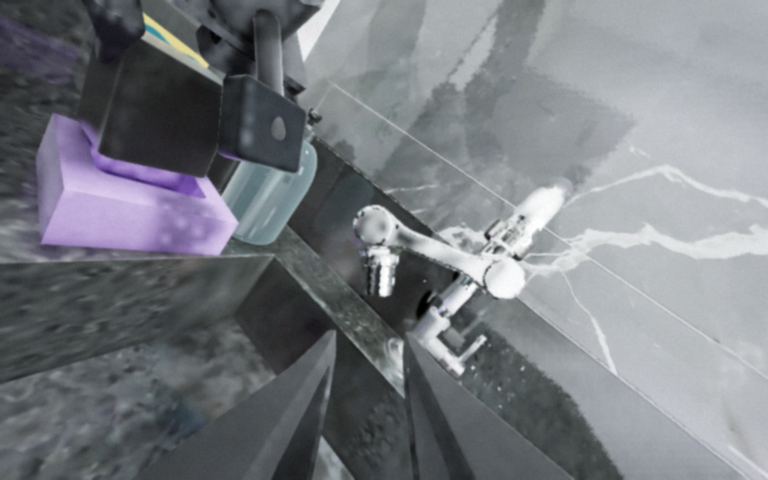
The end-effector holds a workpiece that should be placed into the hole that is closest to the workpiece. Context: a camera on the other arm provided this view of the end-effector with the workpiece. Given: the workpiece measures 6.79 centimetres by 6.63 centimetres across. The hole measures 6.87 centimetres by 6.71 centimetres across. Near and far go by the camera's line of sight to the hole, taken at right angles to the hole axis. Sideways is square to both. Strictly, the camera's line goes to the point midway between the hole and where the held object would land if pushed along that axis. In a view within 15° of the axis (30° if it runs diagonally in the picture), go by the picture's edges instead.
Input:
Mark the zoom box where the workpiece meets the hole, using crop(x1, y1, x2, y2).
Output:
crop(0, 0, 280, 280)
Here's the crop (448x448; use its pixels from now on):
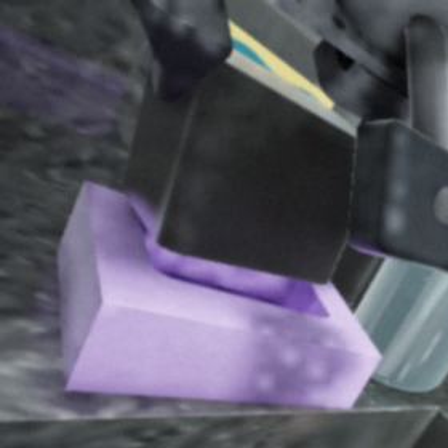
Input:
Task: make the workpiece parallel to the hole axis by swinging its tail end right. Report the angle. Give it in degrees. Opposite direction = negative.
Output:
+5
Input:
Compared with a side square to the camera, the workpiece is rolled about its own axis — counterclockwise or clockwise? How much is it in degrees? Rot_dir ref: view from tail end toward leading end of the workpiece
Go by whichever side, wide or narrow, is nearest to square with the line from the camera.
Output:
21° counterclockwise
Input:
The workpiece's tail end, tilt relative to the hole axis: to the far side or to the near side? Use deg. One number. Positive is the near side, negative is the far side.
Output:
+2
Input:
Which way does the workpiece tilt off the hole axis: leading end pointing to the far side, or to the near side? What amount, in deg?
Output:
2° to the far side
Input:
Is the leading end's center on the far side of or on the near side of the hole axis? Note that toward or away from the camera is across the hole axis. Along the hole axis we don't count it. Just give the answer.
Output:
far side
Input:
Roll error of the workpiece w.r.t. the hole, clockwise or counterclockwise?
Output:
counterclockwise
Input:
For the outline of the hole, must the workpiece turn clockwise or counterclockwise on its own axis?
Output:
clockwise
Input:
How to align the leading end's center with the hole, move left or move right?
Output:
right
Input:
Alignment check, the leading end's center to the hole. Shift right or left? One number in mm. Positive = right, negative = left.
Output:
+7.2
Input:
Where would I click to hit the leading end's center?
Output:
[236, 240]
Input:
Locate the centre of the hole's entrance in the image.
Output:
[242, 269]
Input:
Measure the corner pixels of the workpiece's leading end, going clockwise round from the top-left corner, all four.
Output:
[116, 182], [285, 233], [332, 287], [160, 251]
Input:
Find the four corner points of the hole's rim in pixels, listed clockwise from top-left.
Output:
[136, 209], [299, 266], [333, 320], [154, 274]
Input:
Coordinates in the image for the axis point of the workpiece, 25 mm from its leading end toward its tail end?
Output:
[250, 199]
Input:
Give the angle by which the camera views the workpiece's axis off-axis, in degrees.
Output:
68
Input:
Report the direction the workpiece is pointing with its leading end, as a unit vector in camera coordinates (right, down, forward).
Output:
[-0.57, 0.78, 0.26]
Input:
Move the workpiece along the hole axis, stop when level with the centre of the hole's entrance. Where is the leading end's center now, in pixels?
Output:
[228, 256]
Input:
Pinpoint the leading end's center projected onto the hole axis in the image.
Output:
[251, 253]
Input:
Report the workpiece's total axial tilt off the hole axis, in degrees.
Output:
5
